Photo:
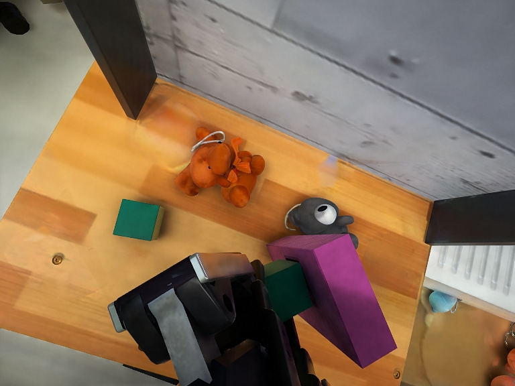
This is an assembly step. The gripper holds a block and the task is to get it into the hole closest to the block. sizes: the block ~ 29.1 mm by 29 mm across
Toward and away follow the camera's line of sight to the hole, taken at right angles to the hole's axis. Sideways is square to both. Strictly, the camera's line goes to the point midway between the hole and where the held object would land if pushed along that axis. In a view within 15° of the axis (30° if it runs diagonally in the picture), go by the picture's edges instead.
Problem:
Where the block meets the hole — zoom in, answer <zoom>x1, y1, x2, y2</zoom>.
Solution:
<zoom>230, 230, 330, 330</zoom>
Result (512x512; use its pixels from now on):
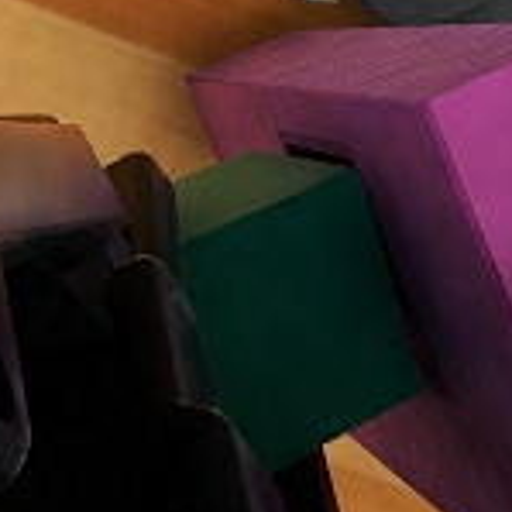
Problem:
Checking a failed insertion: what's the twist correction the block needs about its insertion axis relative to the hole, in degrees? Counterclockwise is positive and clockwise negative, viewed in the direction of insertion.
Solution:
5°
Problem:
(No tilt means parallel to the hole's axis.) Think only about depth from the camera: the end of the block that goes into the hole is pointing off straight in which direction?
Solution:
Away from the camera
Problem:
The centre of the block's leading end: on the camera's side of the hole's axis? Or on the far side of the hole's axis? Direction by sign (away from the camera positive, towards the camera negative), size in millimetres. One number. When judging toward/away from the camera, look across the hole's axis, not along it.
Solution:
-5.2
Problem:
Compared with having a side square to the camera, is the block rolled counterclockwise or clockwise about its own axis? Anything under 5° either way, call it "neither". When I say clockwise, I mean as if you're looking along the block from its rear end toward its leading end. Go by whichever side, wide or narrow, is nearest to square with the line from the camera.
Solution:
Clockwise
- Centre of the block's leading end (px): [332, 260]
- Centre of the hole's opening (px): [355, 252]
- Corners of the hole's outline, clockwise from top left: [283, 141], [350, 158], [441, 384], [360, 334]
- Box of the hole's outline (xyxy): [283, 141, 441, 384]
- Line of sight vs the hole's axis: 76°
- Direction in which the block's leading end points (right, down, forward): [0.88, -0.25, 0.41]
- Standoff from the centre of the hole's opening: 4.7 mm
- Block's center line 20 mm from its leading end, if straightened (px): [198, 324]
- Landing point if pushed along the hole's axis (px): [363, 246]
